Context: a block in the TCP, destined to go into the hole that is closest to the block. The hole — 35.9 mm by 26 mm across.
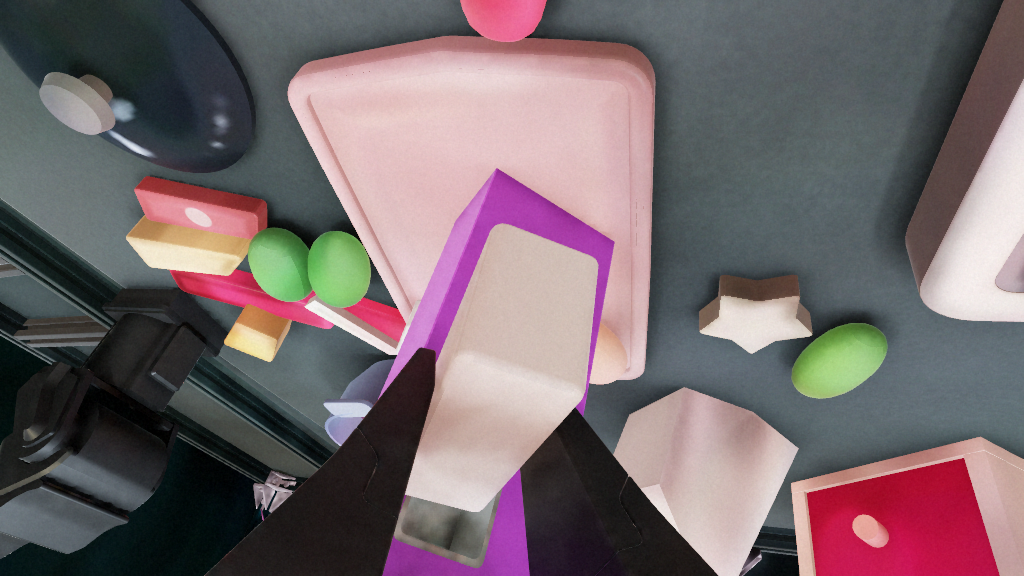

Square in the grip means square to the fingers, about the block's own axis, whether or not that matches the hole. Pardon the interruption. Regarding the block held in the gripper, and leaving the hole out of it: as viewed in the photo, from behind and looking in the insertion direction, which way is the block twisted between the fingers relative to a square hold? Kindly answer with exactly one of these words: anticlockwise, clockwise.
clockwise
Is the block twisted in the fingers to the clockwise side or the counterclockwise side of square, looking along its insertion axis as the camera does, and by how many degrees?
the clockwise side, 7 degrees
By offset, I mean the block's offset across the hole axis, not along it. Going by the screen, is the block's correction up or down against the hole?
The correction is down on the screen.
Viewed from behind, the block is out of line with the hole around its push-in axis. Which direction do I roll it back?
Clockwise
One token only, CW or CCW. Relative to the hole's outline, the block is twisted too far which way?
CCW
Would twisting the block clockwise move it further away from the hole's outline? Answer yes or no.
No
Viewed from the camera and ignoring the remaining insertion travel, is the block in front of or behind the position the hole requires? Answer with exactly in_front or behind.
in_front
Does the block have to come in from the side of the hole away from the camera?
No
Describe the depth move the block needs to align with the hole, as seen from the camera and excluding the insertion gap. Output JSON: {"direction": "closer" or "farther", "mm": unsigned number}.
{"direction": "farther", "mm": 6}
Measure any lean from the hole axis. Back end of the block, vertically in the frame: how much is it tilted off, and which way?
12°, up
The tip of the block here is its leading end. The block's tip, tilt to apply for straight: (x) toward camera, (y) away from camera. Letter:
x
